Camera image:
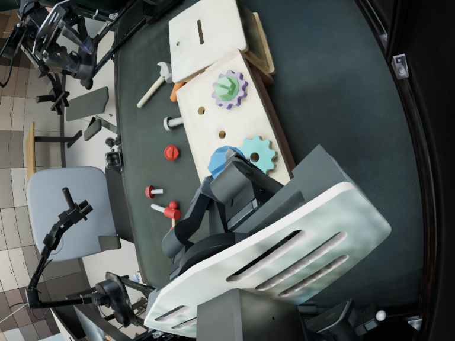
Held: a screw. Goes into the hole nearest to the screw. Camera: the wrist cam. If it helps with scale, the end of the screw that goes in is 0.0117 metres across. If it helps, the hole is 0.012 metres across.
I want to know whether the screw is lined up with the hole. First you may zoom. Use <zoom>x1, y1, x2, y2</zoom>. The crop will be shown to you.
<zoom>220, 80, 320, 180</zoom>
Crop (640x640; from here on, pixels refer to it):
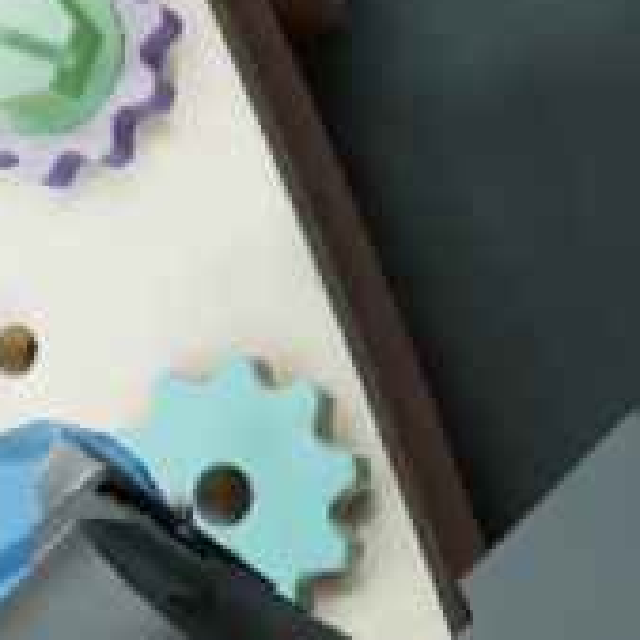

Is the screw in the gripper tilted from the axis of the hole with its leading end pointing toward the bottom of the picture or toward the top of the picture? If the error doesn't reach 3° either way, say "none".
up

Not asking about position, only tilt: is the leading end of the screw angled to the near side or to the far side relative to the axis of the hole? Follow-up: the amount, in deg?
8° to the far side

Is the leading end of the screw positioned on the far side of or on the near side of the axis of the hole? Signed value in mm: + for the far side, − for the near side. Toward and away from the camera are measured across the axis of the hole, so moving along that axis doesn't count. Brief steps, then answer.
Leading end at [164, 514], hole at [222, 495]
Gap along the axis ≈ 31.6 mm
Pushed straight in, it lands at [245, 513]
Its miss has a component of 22.1 px to the near side
Scale that way ≈ 4.89 px/mm
Offset = 22.1 / 4.89 = 4.5 mm
=> -4.5

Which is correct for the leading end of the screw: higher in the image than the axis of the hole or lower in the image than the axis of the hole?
lower

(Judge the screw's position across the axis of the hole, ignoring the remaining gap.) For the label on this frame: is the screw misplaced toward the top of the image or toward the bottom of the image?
Bottom
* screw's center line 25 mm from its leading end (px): [106, 530]
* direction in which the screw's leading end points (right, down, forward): [0.41, -0.14, 0.90]
